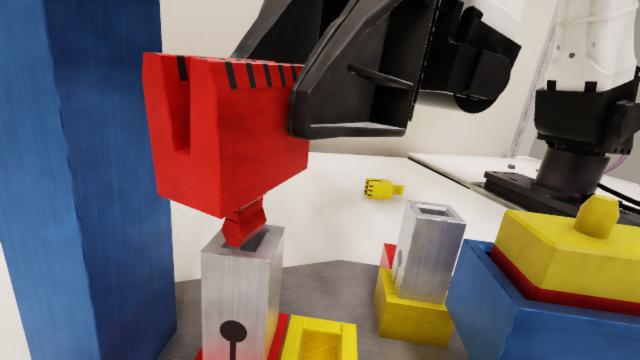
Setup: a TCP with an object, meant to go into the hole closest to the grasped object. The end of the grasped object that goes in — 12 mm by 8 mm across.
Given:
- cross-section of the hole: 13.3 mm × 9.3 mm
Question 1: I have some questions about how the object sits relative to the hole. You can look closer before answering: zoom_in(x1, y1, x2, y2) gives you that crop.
zoom_in(130, 110, 330, 310)
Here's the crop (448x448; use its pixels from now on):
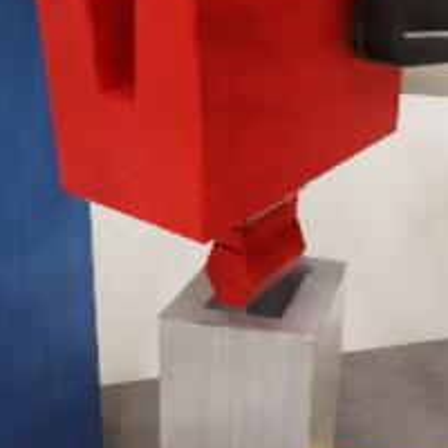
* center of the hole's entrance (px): [263, 285]
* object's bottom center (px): [257, 284]
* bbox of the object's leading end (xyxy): [212, 259, 299, 313]
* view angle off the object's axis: 56°
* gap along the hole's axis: 2 mm
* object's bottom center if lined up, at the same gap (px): [263, 273]
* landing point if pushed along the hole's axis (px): [257, 296]
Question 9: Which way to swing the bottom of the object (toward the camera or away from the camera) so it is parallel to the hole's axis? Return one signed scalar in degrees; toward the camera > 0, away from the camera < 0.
+5
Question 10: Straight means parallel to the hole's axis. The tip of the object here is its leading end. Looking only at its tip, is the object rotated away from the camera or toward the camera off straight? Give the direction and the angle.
Away from the camera, 5°
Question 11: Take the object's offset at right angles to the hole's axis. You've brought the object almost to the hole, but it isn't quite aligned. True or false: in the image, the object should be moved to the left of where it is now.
False
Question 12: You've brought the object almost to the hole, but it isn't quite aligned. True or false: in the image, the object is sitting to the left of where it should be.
True
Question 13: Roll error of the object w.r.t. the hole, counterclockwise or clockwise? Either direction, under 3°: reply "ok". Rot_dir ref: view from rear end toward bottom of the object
clockwise
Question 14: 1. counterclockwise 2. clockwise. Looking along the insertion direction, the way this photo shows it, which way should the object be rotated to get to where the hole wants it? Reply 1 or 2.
1
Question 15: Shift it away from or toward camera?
Away
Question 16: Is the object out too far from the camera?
No
